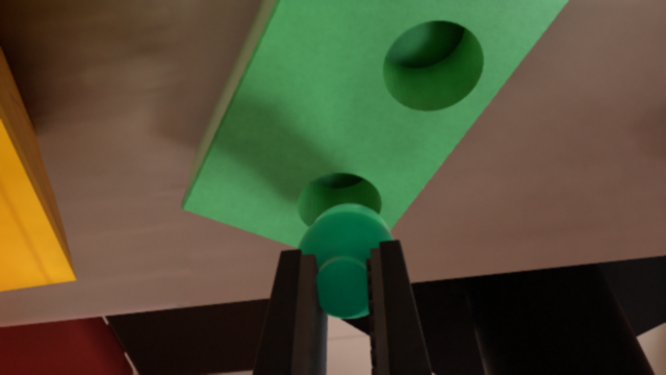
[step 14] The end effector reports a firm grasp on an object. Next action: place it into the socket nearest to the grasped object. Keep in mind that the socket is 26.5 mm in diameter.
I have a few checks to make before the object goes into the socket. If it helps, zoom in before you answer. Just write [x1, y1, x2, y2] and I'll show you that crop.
[180, 50, 500, 370]
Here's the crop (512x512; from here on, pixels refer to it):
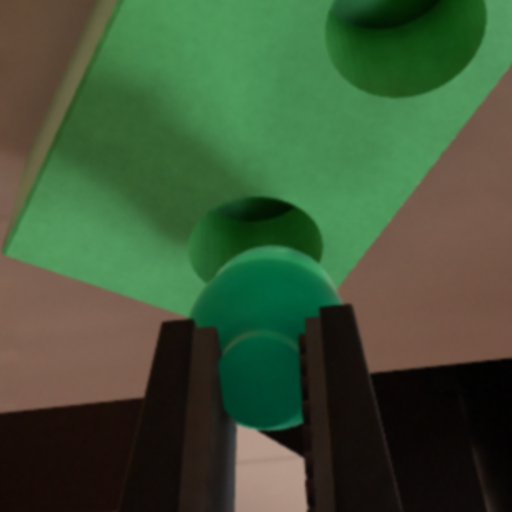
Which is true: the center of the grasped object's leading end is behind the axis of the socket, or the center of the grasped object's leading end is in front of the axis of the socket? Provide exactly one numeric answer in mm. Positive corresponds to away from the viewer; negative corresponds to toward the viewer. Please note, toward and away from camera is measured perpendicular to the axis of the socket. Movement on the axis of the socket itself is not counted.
-5.3
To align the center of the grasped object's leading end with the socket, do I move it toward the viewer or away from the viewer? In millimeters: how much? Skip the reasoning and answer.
5.3 mm away
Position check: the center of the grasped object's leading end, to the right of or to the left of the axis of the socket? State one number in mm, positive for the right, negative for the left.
2.6
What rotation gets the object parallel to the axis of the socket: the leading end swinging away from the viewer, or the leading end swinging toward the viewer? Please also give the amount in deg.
31.9° toward
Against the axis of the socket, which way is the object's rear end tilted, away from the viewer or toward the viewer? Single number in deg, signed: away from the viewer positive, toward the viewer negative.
-31.9
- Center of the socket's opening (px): [255, 249]
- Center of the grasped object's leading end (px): [272, 311]
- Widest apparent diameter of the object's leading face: 136 px
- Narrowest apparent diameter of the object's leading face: 131 px
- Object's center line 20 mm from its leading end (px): [268, 341]
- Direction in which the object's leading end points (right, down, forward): [0.06, -0.14, 0.99]
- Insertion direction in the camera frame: [-0.02, -0.64, 0.77]
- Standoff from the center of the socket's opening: 22.5 mm
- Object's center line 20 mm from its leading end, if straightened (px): [278, 401]
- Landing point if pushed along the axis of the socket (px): [267, 228]
